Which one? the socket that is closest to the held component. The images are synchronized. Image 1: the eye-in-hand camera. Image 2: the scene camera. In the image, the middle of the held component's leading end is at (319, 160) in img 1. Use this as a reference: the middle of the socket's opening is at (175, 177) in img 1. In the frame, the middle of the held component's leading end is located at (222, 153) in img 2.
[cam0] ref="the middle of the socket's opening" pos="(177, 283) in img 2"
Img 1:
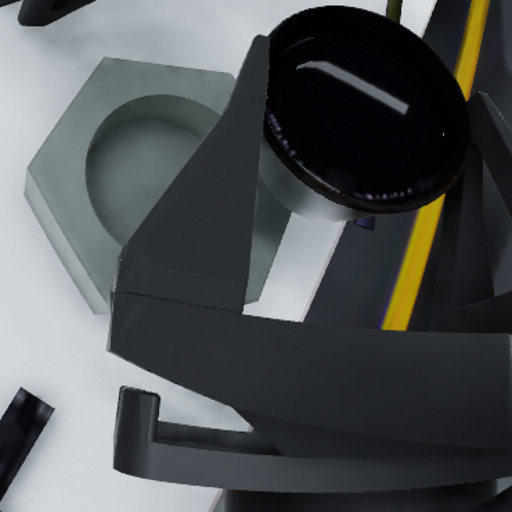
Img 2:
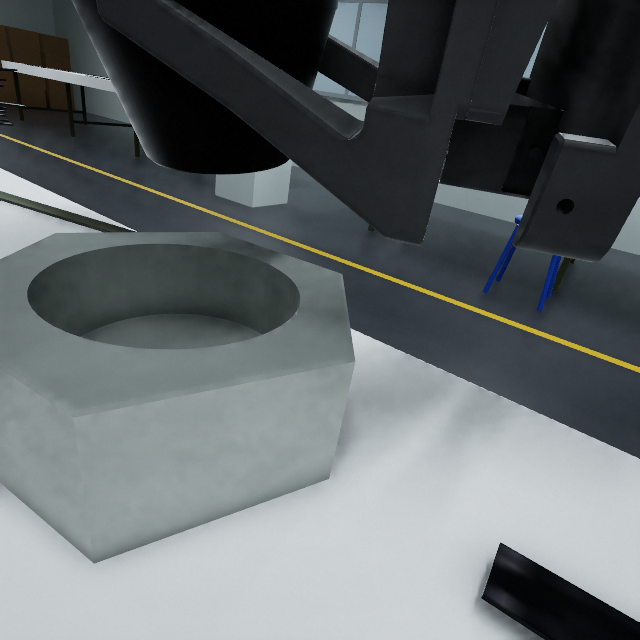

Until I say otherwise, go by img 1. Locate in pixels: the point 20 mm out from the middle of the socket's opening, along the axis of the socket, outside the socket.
(194, 158)
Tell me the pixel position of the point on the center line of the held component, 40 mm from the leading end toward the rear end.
(370, 98)
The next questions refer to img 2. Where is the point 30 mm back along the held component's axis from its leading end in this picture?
(212, 36)
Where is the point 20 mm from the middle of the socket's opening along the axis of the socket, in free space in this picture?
(177, 203)
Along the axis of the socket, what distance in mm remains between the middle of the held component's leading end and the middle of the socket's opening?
27.2 mm
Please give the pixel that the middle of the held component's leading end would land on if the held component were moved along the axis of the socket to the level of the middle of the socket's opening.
(218, 239)
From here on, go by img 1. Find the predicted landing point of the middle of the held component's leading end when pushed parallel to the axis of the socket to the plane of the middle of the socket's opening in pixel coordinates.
(282, 185)
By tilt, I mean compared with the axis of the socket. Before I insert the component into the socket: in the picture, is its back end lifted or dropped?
Lifted
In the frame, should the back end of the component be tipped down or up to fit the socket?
down
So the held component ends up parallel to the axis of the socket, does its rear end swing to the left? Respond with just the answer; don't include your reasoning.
no
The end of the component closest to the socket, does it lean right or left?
It leans right.
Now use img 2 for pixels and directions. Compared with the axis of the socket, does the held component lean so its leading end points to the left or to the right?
right
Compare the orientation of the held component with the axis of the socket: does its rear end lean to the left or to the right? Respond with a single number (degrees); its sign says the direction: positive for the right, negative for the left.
-8
